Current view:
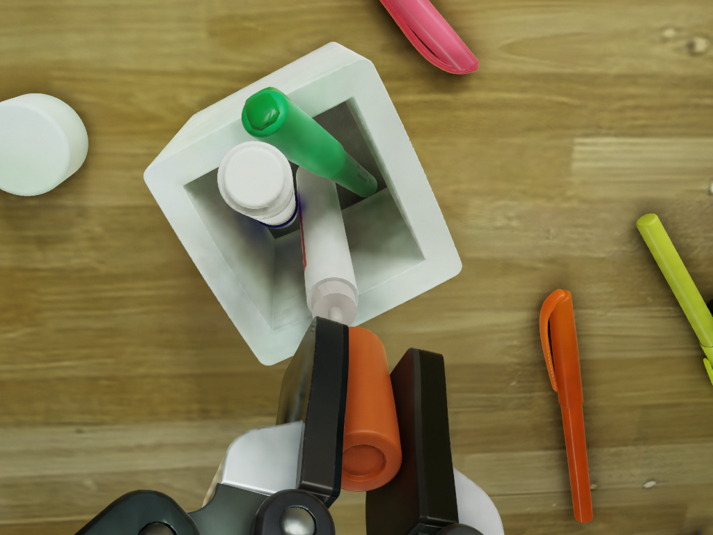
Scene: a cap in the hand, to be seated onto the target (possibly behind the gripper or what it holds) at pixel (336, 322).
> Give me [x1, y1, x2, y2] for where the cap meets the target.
[260, 240, 460, 440]
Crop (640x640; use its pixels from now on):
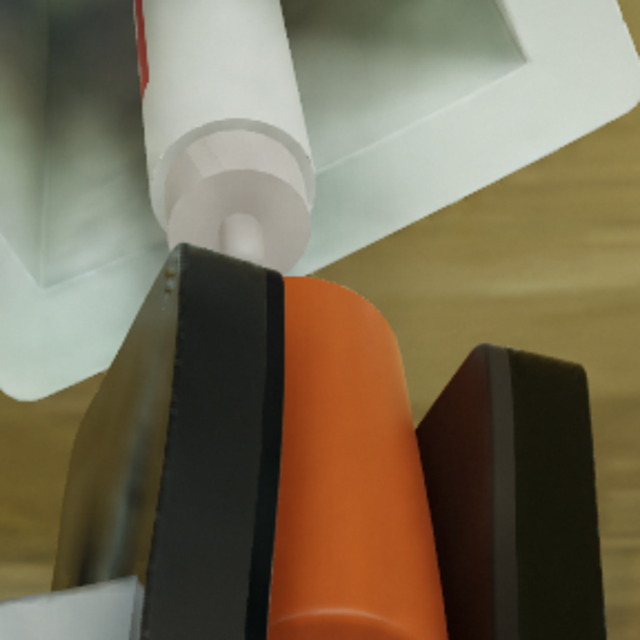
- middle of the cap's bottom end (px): [287, 370]
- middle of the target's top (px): [244, 263]
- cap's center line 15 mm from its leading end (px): [302, 508]
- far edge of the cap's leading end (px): [303, 461]
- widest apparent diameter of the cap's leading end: 227 px
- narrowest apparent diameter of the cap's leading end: 187 px
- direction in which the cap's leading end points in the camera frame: [-0.07, -0.46, 0.88]
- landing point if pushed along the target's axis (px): [261, 226]
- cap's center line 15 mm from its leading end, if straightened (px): [309, 487]
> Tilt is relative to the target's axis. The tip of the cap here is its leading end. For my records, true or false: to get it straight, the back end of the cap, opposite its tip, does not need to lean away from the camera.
True
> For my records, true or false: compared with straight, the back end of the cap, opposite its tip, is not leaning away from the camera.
False
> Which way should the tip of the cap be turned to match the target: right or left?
Left
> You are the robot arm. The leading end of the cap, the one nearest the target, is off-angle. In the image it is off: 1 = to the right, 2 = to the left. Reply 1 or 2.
1
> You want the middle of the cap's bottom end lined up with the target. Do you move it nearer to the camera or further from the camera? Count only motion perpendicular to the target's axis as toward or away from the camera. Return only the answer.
further
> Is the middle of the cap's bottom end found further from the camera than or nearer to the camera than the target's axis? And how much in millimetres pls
3.0 mm nearer
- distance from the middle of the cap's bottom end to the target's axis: 3.6 mm
